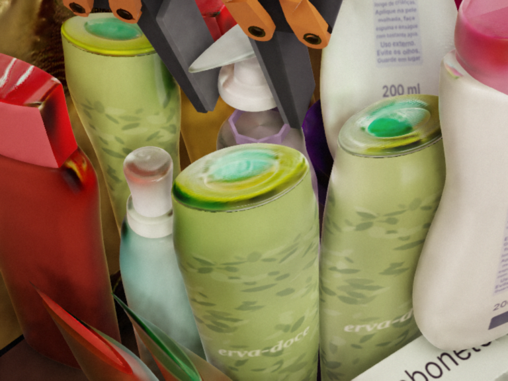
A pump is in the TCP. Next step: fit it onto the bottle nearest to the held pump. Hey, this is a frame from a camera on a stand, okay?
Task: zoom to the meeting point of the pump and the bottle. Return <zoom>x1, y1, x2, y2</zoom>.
<zoom>160, 10, 320, 170</zoom>
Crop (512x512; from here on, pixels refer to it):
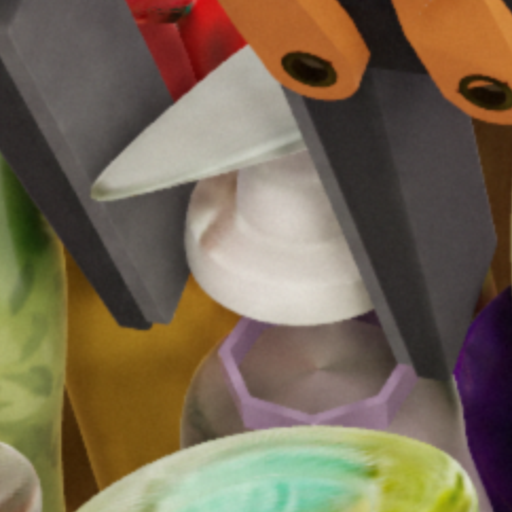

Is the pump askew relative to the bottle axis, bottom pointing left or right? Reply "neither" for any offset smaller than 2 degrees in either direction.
neither

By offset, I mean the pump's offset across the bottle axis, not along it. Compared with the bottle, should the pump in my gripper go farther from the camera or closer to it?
It should go closer to the camera.

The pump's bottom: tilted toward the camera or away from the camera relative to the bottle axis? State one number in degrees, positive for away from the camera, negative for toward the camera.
-2.1
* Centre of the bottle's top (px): [318, 350]
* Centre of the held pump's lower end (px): [307, 247]
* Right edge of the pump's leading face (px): [429, 235]
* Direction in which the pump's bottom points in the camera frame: [0.07, 0.67, 0.74]
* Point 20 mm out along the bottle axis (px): [305, 239]
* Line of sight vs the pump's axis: 48.8 degrees
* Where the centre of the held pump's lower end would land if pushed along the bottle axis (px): [318, 341]
